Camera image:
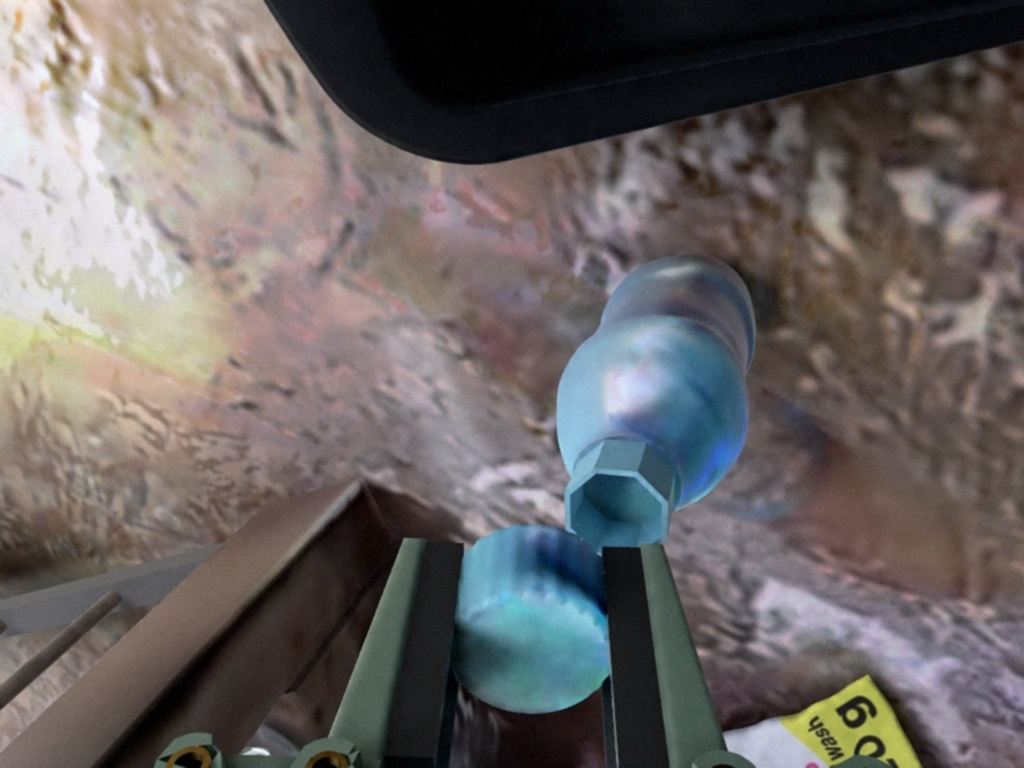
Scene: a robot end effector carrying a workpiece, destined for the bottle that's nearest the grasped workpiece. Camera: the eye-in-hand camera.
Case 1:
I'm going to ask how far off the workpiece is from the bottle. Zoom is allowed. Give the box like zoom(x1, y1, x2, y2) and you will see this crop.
zoom(380, 320, 720, 660)
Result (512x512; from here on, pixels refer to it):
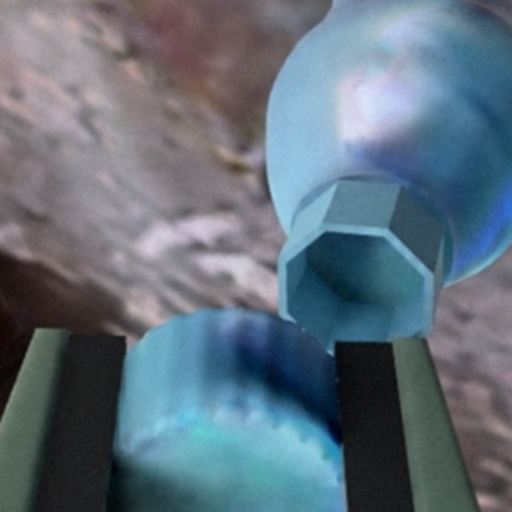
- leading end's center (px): [229, 399]
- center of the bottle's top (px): [354, 295]
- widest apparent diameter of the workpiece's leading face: 237 px
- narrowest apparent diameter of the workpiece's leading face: 181 px
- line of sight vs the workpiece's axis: 41.7°
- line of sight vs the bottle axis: 31.6°
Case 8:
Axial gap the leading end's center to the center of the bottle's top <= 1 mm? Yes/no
no
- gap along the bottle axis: 37 mm
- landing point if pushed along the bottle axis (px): [287, 265]
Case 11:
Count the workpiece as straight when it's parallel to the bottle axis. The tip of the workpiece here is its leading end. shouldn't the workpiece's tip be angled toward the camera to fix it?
no
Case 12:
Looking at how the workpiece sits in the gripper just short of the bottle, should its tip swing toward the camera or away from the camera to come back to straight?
Its tip should swing 2.6° away from the camera.
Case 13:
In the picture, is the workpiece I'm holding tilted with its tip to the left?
Yes
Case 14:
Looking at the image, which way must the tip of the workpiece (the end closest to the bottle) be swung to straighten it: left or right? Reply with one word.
right
